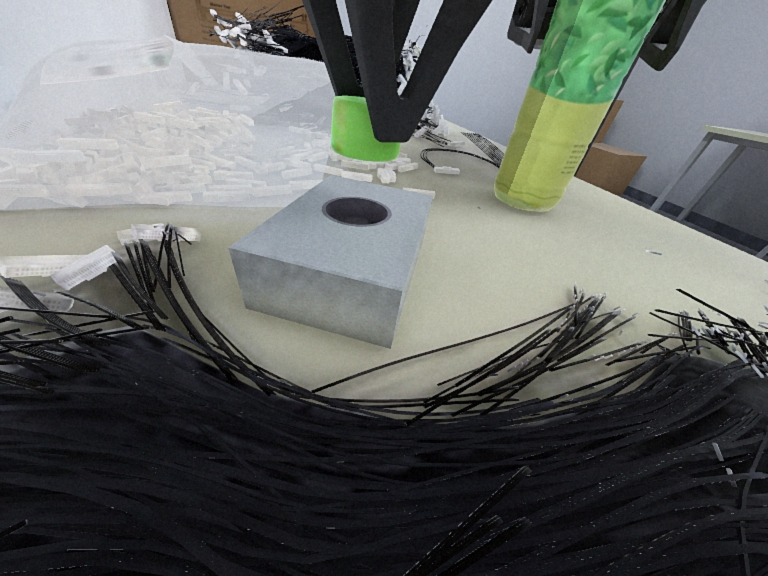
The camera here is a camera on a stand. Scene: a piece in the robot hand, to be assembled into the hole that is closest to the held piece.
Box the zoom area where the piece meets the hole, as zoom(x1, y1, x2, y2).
zoom(270, 90, 430, 250)
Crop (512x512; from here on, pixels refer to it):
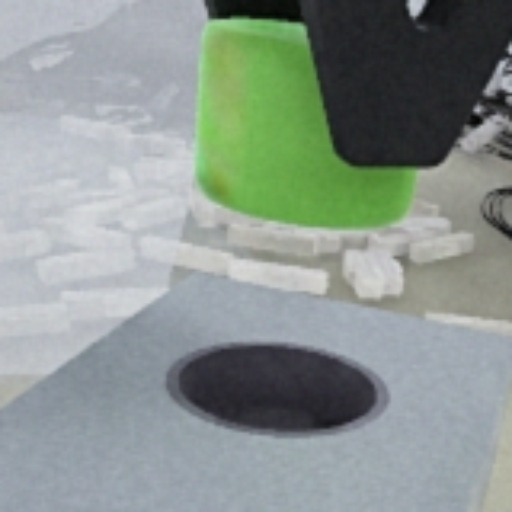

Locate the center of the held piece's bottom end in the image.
(304, 198)

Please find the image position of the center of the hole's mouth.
(279, 384)

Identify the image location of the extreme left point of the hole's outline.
(178, 376)

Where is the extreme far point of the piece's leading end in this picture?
(305, 173)

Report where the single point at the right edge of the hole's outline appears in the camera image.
(377, 393)

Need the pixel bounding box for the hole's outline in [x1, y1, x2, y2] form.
[178, 345, 377, 431]

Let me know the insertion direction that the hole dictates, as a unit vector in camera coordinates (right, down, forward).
[-0.11, 0.77, 0.63]

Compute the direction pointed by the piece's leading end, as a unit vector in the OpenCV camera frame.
[-0.13, 0.77, 0.62]

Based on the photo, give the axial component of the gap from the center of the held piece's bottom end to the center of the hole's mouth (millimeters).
27.7 mm

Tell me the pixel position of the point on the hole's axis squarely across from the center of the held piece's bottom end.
(289, 196)

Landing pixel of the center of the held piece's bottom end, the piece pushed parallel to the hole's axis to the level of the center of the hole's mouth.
(292, 385)

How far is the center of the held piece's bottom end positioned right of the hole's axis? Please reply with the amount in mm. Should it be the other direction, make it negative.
+2.1

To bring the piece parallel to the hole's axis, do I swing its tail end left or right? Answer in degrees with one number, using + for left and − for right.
+1

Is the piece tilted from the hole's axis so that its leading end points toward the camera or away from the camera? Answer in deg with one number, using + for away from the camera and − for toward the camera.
-1

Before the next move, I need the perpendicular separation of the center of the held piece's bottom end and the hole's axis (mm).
2.1 mm
